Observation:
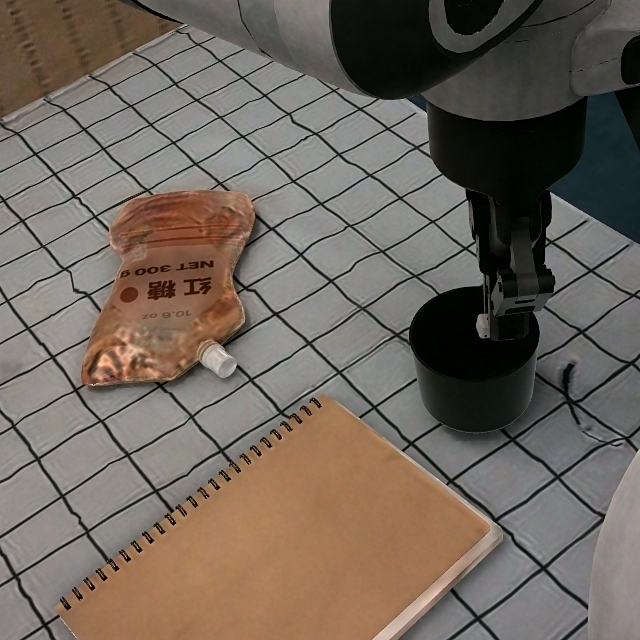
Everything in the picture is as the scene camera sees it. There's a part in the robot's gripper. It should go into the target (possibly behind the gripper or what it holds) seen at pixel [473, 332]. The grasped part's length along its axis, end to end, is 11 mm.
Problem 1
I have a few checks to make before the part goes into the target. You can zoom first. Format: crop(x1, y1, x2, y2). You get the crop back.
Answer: crop(350, 210, 640, 500)
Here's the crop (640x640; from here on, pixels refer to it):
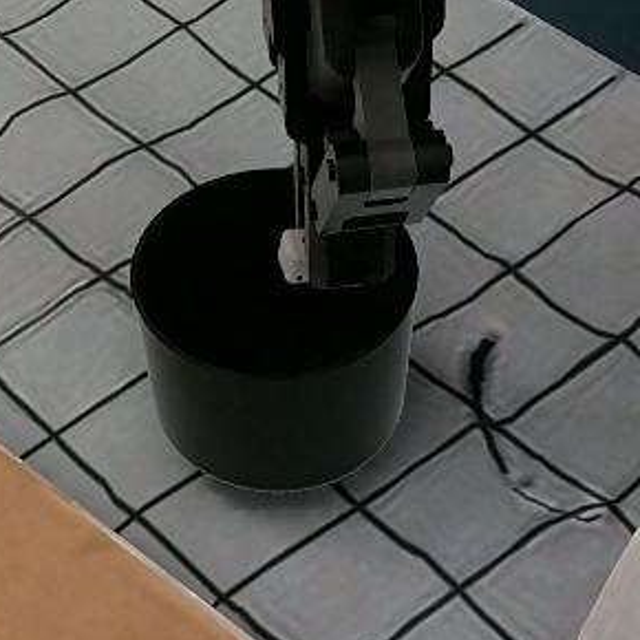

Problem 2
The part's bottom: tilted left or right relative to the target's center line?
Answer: Left

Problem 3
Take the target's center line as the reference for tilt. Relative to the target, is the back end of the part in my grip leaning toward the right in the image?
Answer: Yes
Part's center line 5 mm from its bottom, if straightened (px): (301, 257)
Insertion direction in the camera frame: [0.13, 0.68, 0.72]
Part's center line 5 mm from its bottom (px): (304, 256)

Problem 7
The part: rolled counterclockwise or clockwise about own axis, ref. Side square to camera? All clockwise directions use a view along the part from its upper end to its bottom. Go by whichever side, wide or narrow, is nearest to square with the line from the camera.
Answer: Counterclockwise

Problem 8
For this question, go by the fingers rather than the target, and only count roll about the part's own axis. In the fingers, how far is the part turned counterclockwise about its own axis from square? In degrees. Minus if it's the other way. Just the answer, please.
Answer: 6
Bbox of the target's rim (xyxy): [137, 173, 411, 374]
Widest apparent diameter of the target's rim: 274 px
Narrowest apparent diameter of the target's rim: 201 px
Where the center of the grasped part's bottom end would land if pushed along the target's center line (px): (301, 272)
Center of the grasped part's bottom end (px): (301, 270)
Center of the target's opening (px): (272, 270)
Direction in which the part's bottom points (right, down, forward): [-0.03, 0.70, 0.71]
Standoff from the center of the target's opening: 1 mm
